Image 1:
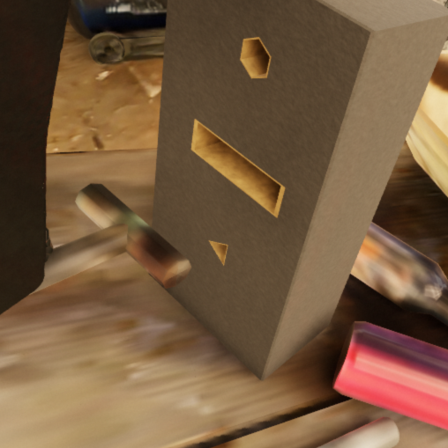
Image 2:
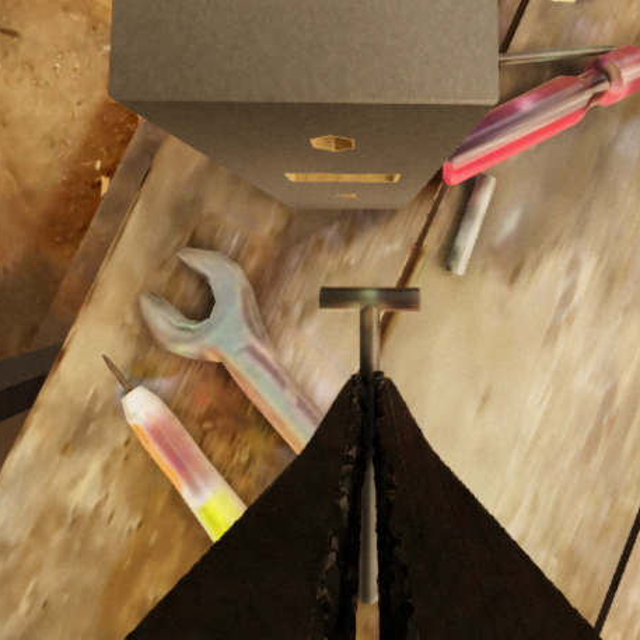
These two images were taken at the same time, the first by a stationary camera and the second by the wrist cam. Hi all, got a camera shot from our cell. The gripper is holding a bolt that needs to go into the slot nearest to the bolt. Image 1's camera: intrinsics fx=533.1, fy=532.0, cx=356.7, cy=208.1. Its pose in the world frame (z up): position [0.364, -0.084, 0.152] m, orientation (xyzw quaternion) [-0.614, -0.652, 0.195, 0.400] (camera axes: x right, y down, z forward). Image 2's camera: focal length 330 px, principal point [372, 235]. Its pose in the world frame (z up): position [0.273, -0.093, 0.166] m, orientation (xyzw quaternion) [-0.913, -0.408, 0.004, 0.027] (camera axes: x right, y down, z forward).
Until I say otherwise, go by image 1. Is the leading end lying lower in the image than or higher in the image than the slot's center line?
Lower
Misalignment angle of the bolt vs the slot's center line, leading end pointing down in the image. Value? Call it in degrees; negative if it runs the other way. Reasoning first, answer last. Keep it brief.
Leading end at [146, 227]
10 mm back along its center line: [101, 246]
If it were straight, that would be at [101, 247]
The difference has a component of 1.3 px up in the image
At about 5.26 px/mm, that's 1.3 / 5.26 = 0.2 mm
Its tail end leans asin(0.2 / 10) = 1° that way, so its leading end points down in the image
Answer: 1
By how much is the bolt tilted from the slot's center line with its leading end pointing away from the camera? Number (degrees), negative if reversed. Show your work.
Leading end at [146, 227]
10 mm back along its center line: [101, 246]
If it were straight, that would be at [101, 247]
The difference has a component of 0.6 px toward the camera
At about 2.16 px/mm, that's 0.6 / 2.16 = 0.3 mm
Its tail end leans asin(0.3 / 10) = 2° that way, so its leading end points away from the camera
Answer: 2
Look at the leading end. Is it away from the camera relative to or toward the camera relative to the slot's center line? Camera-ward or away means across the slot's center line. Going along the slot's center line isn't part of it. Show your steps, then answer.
Image 1: leading end at [146, 227], slot at [235, 167]
Image 2: leading end at [370, 287], slot at [343, 177]
Let g be the gap along the axis, d the offset away from image 1's camera, and s the offset downward in image 1
s ≈ 4.6 mm
In image 1 it looks 21.3 mm out along the axis: 0.8 g + 0.6 d - 0.01 s = 21.3
In image 2 it looks 7.9 mm across the axis (right is positive): -0.6 d + 0.8 s = 7.9
Solving: g = 32.0 mm, d = -7.0 mm
Answer: Toward
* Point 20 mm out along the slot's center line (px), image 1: [169, 194]
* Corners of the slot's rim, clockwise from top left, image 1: [197, 122], [280, 185], [273, 213], [194, 150]
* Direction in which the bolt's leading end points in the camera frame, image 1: [0.58, -0.34, 0.74]
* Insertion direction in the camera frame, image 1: [0.59, -0.37, 0.72]
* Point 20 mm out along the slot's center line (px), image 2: [342, 245]
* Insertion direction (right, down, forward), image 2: [0.00, -1.00, 0.05]
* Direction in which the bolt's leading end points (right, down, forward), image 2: [0.00, -1.00, 0.09]
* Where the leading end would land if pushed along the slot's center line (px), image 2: [370, 176]
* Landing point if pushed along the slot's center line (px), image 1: [258, 177]
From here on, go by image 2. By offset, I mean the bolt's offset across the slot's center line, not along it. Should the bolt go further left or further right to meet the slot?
left
